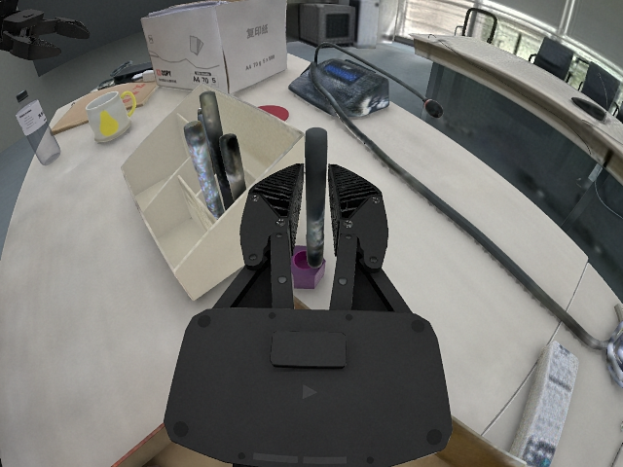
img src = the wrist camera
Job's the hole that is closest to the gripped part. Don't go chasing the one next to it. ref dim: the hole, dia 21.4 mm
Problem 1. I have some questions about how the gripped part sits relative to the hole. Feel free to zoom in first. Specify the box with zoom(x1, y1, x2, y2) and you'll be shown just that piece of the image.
zoom(270, 210, 370, 310)
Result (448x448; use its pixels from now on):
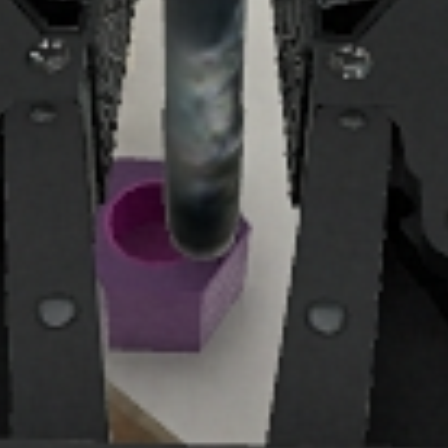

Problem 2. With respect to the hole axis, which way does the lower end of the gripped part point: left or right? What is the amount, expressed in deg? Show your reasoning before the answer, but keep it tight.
Lower end at [202, 235]
50 mm back along its center line: [204, 86]
If it were straight, that would be at [209, 86]
The difference has a component of 5.4 px left
At about 5.34 px/mm, that's 5.4 / 5.34 = 1.0 mm
Its back end leans asin(1.0 / 50) = 1° that way, so its lower end points right
=> Right, 1 deg

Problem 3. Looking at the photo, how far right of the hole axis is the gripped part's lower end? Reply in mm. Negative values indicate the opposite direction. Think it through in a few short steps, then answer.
Lower end at [202, 235], hole at [157, 222]
Gap along the axis ≈ 1.2 mm
Pushed straight in, it lands at [202, 238]
Its miss has a component of 45.4 px right
Scale that way ≈ 4.55 px/mm
Offset = 45.4 / 4.55 = 10.0 mm
=> 10.0

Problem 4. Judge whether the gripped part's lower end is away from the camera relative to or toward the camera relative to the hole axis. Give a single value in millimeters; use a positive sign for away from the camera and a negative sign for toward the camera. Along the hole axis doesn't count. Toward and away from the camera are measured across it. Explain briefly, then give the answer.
Lower end at [202, 235], hole at [157, 222]
Gap along the axis ≈ 1.2 mm
Pushed straight in, it lands at [202, 238]
Its miss has a component of 15.0 px toward the camera
Scale that way ≈ 3.76 px/mm
Offset = 15.0 / 3.76 = 4.0 mm
=> -4.0
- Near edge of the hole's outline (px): [155, 263]
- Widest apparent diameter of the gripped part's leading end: 66 px
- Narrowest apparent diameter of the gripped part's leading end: 54 px
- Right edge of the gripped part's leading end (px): [235, 235]
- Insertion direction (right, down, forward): [-0.02, 0.64, 0.77]
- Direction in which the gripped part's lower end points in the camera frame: [0.00, 0.64, 0.77]
